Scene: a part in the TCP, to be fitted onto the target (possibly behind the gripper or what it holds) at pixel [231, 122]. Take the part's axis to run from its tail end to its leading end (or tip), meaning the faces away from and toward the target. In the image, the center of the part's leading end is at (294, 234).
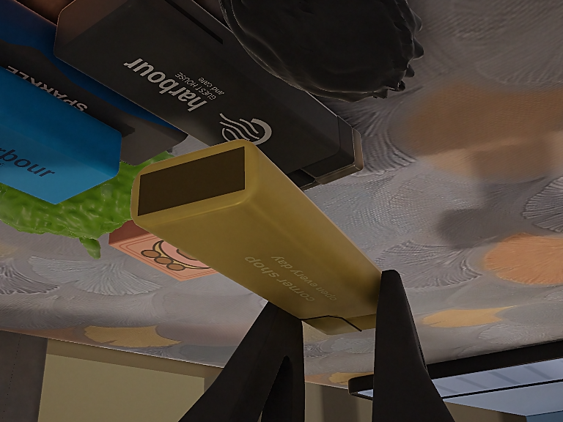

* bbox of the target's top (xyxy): [61, 3, 357, 193]
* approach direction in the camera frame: [-0.04, -0.90, 0.44]
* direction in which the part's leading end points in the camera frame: [-0.03, -0.90, 0.42]
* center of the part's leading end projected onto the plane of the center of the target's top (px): (288, 123)
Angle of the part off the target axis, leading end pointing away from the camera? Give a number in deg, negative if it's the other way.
-1.1
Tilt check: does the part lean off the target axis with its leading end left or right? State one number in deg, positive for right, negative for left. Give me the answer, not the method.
0.2
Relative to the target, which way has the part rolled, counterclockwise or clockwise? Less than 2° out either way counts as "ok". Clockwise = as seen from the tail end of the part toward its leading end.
clockwise
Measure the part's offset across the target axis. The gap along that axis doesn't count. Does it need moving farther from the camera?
No.
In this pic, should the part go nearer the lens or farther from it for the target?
Nearer
